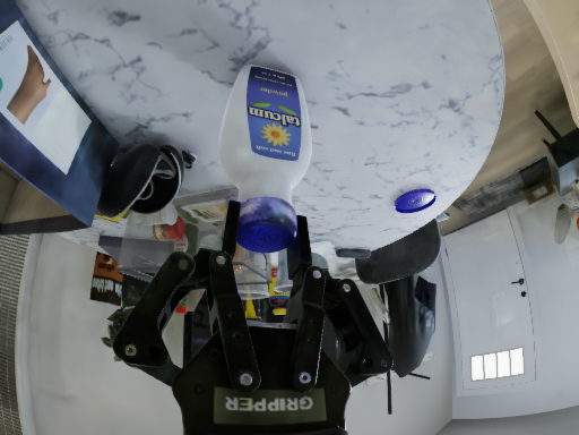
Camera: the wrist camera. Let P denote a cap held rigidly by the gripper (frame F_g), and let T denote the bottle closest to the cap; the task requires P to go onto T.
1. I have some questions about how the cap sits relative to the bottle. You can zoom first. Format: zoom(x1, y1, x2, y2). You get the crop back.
zoom(200, 160, 320, 280)
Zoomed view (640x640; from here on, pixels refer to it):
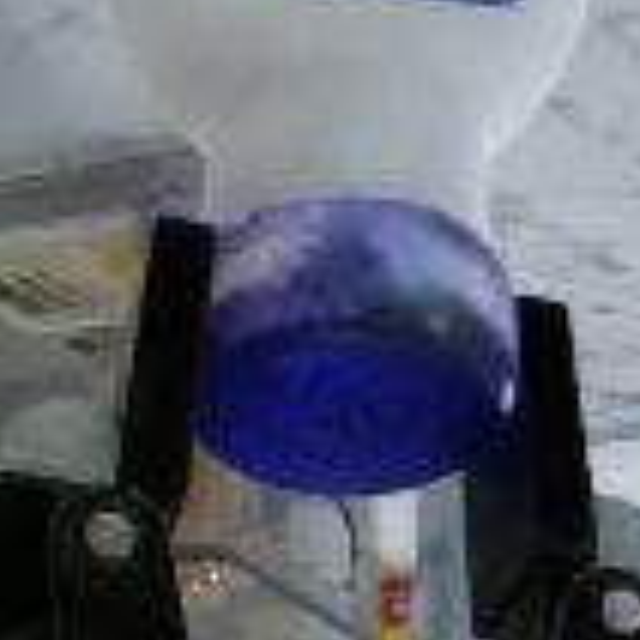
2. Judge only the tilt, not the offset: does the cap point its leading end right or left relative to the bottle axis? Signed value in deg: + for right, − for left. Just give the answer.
1
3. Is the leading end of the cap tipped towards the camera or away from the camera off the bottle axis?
away
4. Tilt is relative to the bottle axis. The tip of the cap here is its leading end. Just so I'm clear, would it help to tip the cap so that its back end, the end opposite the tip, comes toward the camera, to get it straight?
No
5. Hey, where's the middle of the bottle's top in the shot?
[345, 269]
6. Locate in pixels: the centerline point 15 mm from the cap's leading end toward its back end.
[345, 410]
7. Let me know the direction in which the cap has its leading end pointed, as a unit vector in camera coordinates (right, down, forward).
[-0.04, -0.78, 0.62]
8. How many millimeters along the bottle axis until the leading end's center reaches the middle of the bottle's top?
6.8 mm
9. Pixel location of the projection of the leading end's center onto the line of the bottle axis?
[345, 319]
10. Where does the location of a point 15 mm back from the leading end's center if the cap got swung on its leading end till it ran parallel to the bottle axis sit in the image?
[348, 424]
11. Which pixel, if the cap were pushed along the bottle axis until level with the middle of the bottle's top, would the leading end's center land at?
[347, 257]
